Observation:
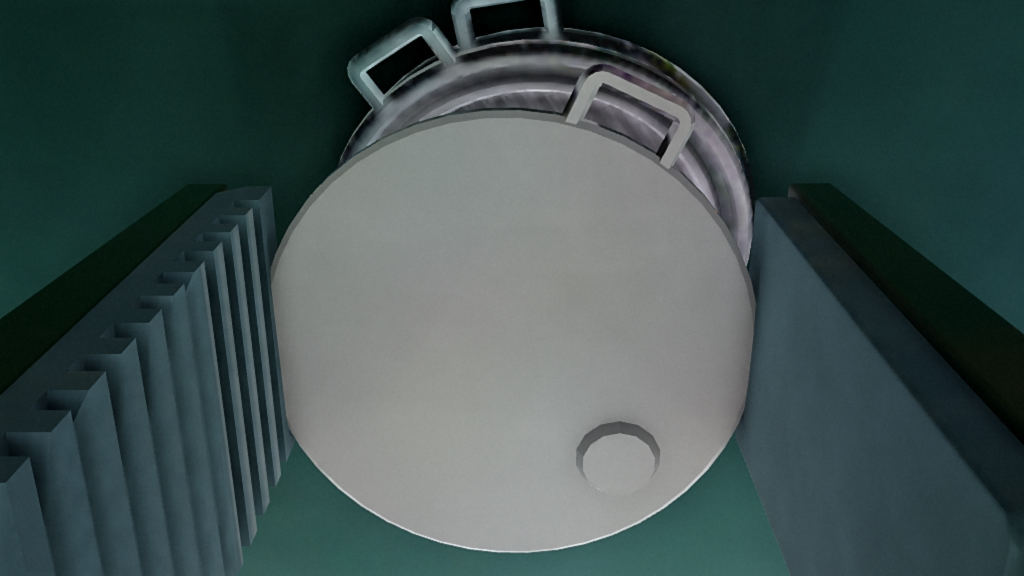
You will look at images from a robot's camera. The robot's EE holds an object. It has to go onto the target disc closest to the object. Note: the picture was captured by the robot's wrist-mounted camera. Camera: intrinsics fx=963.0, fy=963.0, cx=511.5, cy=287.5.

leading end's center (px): (519, 325)
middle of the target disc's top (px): (527, 230)
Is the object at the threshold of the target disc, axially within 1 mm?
no
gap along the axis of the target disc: 15 mm
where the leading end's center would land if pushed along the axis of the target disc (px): (525, 228)
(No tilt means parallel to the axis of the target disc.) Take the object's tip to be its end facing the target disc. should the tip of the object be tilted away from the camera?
no
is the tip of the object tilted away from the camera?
yes
